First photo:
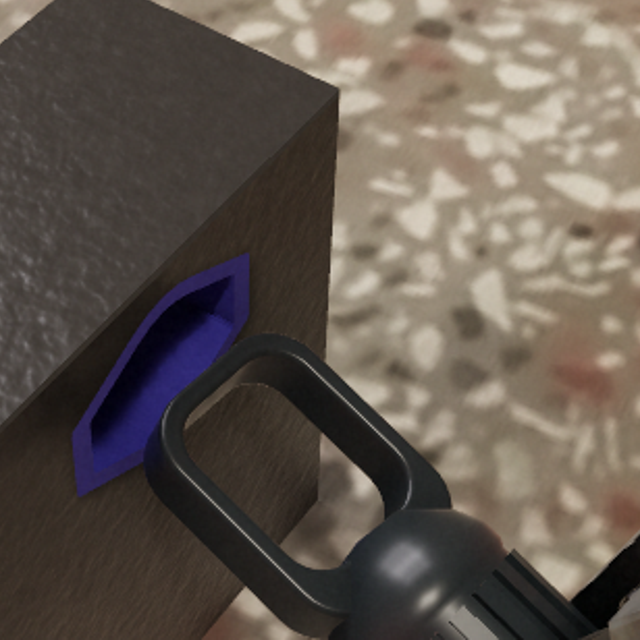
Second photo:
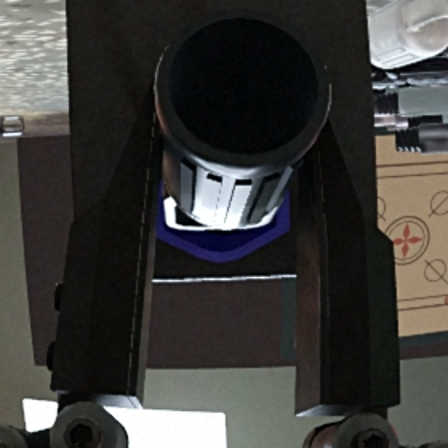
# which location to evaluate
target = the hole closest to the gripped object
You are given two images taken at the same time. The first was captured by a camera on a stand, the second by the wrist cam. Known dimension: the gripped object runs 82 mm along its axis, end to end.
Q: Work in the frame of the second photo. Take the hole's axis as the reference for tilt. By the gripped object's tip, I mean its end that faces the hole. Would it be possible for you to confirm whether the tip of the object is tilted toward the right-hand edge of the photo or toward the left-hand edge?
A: It is tilted toward the left-hand edge.
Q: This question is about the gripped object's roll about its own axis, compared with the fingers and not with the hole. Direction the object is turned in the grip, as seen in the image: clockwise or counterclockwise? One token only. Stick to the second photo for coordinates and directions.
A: counterclockwise
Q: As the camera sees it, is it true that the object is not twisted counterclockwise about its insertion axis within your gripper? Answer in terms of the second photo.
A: No
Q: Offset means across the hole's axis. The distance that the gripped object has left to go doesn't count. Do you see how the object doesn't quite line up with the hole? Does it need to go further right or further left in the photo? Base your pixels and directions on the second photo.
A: It needs to go further right.
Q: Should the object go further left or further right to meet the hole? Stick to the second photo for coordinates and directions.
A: right
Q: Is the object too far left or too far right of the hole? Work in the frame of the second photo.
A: left
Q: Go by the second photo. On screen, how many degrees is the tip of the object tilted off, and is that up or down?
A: 20°, down
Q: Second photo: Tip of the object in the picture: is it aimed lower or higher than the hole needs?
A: lower
